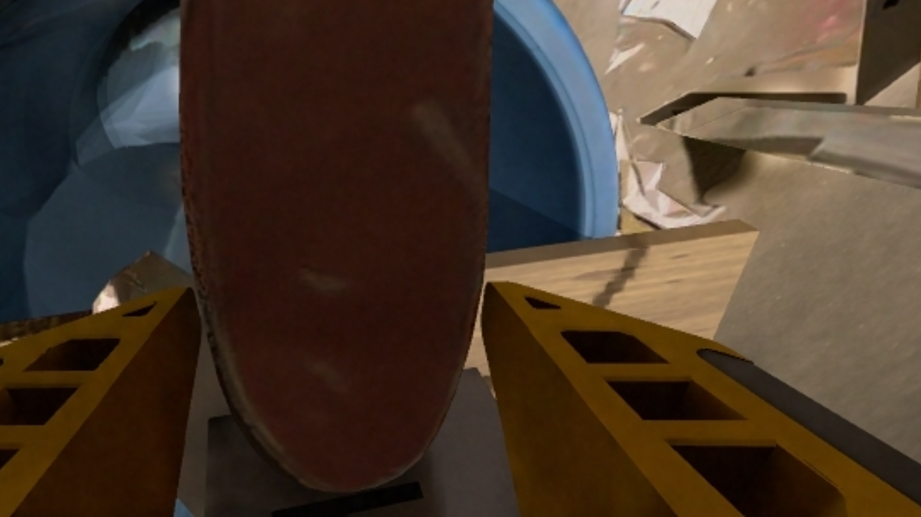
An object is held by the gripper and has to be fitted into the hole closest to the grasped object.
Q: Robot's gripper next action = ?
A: Swing the object's tail end 4.0° further from the camera, pivoting on its leading end. Twist it 11.8° anticlockwise, as seen from its tail end. Shift the object 3.3 mm to the right and 1.9 mm further from the camera. Then slide it straight in.
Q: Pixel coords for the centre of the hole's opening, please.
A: (348, 504)
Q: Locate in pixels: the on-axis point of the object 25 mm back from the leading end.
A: (338, 439)
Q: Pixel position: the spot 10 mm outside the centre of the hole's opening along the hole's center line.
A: (348, 485)
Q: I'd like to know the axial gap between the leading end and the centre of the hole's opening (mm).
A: 12.2
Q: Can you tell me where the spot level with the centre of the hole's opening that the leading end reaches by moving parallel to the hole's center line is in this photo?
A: (337, 510)
